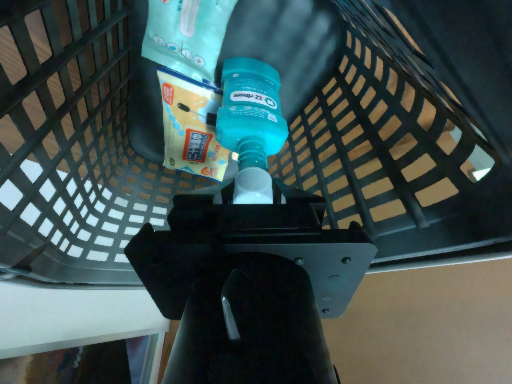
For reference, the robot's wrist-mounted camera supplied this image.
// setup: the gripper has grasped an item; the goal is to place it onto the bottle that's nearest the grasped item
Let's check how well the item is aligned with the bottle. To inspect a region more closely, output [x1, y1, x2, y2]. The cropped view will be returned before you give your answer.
[200, 140, 300, 240]
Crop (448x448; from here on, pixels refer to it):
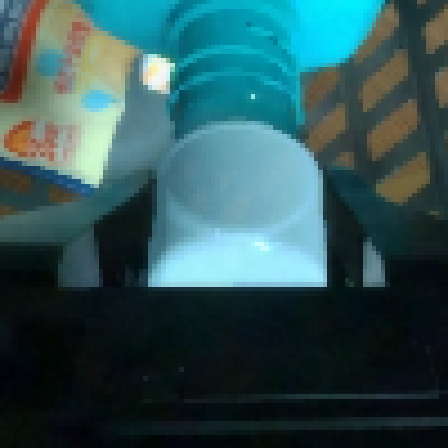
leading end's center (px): [237, 175]
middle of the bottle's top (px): [235, 138]
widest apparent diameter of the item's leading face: 145 px
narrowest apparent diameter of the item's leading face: 103 px
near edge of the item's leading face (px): [236, 119]
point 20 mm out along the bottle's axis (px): [237, 220]
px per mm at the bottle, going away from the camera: 2.8
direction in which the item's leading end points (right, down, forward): [-0.01, -0.75, 0.66]
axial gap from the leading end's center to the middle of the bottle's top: 7.6 mm
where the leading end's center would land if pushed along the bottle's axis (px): [236, 145]
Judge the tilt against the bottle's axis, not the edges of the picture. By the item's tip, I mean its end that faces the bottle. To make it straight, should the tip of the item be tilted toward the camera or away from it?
The tip should be tilted 11.7° toward the camera.
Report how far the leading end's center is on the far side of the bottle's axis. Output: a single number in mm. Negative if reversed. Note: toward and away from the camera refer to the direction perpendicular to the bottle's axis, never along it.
2.5
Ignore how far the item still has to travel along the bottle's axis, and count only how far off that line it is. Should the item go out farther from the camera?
No
